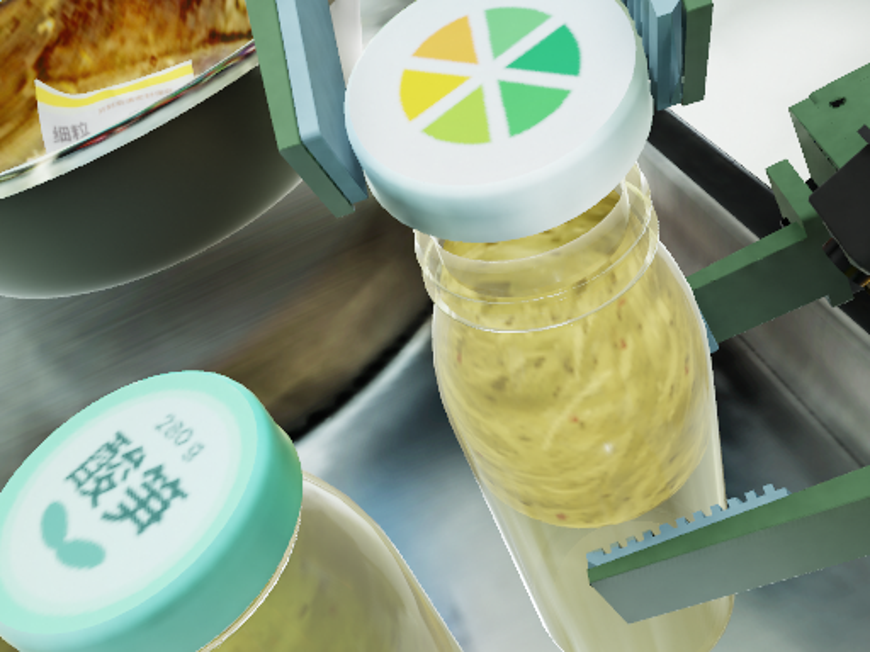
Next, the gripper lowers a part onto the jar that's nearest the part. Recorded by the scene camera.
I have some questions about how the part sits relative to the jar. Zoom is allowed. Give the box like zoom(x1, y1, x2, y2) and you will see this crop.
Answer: zoom(280, 0, 710, 430)
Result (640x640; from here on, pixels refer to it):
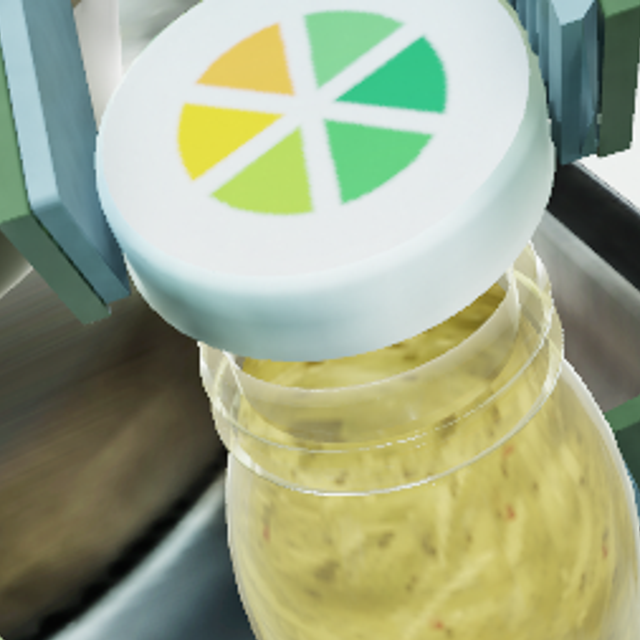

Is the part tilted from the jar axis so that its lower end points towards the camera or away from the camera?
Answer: away

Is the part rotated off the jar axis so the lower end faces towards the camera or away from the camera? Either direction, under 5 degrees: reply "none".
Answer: away

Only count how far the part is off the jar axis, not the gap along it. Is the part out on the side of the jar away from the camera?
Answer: No

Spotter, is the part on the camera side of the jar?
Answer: Yes
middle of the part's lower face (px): (328, 183)
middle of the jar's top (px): (358, 285)
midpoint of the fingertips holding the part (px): (325, 178)
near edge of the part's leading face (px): (377, 354)
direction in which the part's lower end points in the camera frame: [0.26, 0.48, 0.84]
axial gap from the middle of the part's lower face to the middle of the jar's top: 15.7 mm
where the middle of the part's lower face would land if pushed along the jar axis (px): (359, 288)
